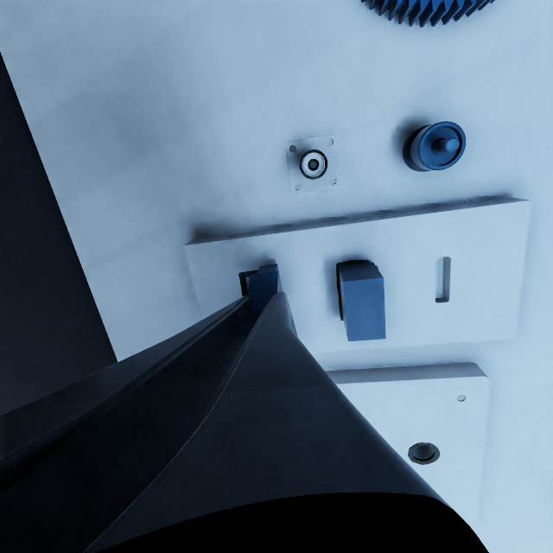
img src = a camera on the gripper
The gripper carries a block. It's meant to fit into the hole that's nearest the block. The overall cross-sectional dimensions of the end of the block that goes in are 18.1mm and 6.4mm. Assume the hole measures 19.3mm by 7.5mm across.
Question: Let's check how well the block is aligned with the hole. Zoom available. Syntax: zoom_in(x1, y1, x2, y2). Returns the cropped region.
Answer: zoom_in(190, 230, 340, 380)
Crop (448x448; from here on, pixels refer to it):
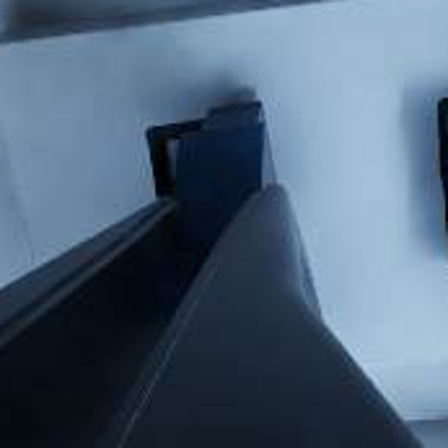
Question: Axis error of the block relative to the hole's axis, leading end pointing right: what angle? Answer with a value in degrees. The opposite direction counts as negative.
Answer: -2
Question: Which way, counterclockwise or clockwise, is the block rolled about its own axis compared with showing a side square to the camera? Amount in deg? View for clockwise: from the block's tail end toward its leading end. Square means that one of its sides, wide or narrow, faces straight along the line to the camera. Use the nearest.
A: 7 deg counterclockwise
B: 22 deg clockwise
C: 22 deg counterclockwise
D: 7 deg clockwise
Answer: C
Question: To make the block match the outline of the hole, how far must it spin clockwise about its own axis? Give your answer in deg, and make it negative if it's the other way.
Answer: 1
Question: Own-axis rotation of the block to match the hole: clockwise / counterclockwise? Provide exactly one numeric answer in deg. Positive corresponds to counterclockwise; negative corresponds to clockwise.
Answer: -1
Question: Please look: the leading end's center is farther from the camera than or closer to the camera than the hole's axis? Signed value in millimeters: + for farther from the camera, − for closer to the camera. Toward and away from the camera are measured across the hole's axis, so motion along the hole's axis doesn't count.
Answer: -8
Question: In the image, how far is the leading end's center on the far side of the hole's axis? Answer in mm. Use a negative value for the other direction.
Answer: -8
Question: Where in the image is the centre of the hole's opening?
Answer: [206, 207]
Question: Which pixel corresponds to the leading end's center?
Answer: [249, 173]
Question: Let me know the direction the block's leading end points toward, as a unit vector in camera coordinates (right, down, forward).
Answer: [0.09, -0.41, 0.91]
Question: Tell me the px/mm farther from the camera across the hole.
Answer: 7.0
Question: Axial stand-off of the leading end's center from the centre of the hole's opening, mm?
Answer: 3 mm
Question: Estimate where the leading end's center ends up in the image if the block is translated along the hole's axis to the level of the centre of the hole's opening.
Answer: [252, 162]
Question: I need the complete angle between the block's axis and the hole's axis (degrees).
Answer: 4 deg
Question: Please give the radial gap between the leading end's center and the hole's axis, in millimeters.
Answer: 9 mm
